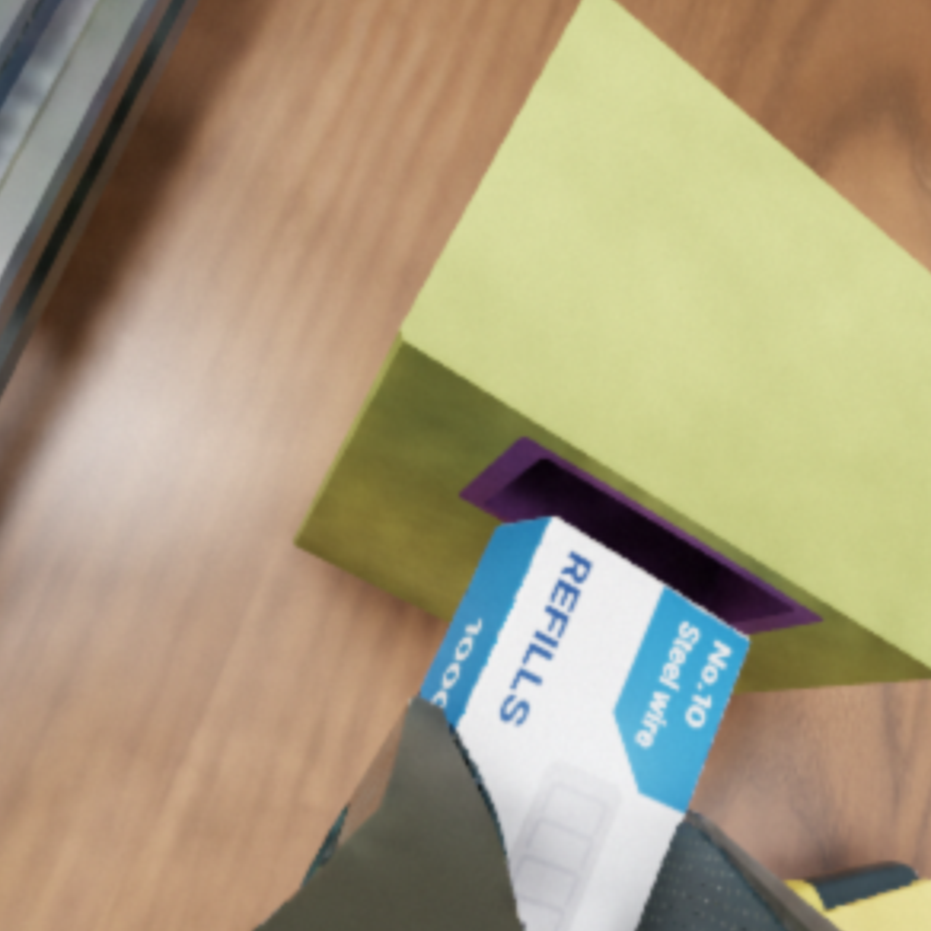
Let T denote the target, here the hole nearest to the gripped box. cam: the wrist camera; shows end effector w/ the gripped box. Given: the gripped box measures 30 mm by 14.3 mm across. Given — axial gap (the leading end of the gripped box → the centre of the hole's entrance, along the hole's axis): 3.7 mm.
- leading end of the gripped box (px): (626, 581)
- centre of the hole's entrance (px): (636, 555)
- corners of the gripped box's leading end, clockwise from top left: (496, 523), (555, 512), (755, 639), (680, 633)
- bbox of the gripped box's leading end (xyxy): [496, 512, 755, 639]
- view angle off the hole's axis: 66.7 deg
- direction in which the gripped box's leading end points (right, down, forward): [0.39, -0.89, 0.22]
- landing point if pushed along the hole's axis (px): (637, 554)
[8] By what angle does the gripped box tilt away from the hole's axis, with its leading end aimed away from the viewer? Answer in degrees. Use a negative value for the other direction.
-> -6.2
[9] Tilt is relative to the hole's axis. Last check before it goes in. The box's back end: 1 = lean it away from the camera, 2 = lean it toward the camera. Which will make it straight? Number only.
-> 2
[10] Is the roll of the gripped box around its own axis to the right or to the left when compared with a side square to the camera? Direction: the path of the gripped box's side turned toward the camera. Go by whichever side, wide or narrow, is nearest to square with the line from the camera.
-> right
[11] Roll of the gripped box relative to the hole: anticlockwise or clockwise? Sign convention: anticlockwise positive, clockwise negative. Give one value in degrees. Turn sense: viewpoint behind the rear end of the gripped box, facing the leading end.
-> -7.9
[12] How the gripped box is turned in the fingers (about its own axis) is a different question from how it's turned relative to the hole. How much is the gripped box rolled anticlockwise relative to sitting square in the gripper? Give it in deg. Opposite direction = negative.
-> -9.1
